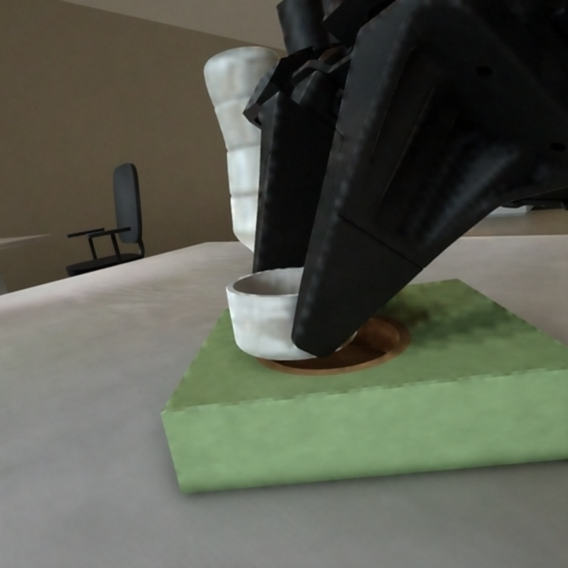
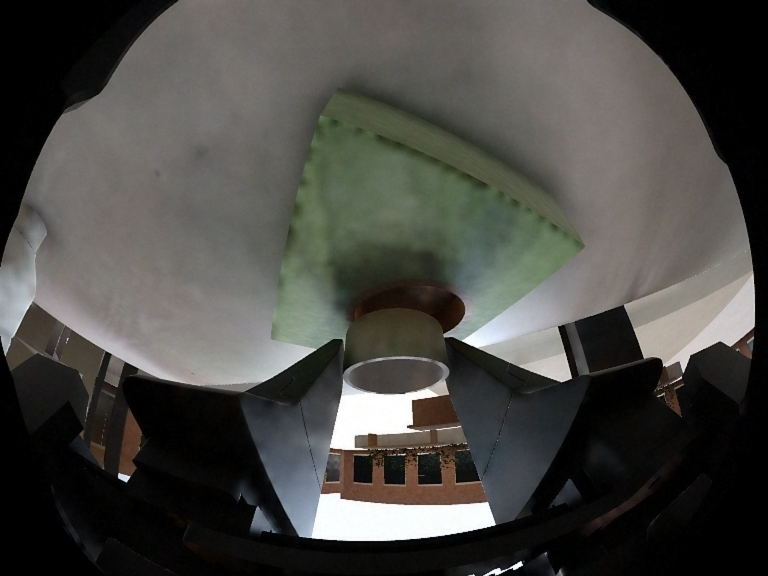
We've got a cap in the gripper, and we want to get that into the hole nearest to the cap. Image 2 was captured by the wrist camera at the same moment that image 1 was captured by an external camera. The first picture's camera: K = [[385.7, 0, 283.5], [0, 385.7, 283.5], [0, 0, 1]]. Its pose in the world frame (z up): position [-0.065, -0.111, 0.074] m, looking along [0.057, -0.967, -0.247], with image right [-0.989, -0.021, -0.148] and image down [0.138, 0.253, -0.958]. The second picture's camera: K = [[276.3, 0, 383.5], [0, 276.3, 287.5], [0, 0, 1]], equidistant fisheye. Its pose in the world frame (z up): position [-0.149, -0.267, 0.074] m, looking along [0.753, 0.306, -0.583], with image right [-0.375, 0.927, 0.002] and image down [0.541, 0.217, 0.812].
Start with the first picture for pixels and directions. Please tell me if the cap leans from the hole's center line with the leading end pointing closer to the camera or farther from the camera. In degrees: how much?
1° closer
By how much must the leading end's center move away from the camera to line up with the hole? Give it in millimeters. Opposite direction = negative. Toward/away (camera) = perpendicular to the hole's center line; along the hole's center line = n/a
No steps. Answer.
-1.8
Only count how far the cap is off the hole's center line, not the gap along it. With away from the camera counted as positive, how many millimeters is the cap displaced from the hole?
1.8 mm
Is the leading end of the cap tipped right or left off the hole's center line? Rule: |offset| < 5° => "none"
none
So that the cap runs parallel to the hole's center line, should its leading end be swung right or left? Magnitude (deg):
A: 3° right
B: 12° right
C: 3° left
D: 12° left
A
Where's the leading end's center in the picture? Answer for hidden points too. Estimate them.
(296,338)
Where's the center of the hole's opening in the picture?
(330,339)
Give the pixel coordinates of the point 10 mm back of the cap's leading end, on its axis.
(293,308)
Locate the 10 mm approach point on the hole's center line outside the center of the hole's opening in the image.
(326,309)
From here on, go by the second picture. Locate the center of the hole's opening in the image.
(410,319)
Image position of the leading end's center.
(394,333)
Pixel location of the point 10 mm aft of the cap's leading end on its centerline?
(395,355)
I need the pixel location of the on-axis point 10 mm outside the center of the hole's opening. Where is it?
(411,343)
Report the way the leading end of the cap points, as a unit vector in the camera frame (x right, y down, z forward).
[-0.01, -0.78, 0.63]
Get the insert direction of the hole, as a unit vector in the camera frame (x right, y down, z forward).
[0.00, -0.81, 0.58]
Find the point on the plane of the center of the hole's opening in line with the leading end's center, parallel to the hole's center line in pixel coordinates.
(394,330)
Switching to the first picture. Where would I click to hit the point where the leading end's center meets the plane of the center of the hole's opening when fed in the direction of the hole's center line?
(296,341)
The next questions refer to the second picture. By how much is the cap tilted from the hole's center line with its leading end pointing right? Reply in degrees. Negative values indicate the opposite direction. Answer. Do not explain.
-1
